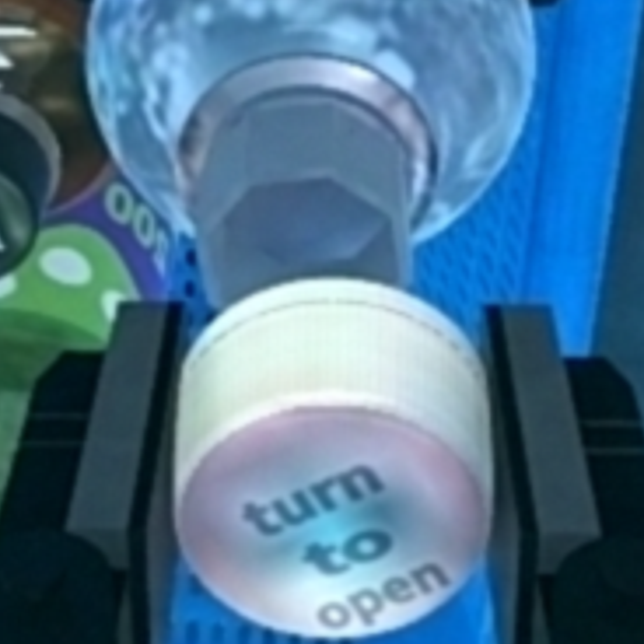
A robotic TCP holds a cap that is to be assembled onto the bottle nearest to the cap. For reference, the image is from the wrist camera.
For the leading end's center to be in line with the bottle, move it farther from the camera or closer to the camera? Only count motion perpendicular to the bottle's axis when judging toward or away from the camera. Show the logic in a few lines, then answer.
Leading end at (333, 405), bottle at (303, 257)
Gap along the axis ≈ 29.1 mm
Pushed straight on, it lands at (333, 233)
Its miss has a component of 25.2 px closer to the camera
Scale that way ≈ 7.26 px/mm
Offset = 25.2 / 7.26 = 3.5 mm
Answer: Farther
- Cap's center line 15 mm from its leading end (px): (332, 513)
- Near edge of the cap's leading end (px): (335, 276)
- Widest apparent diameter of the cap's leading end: 314 px
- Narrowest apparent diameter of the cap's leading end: 246 px
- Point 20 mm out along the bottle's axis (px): (300, 372)
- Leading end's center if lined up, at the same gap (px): (299, 431)
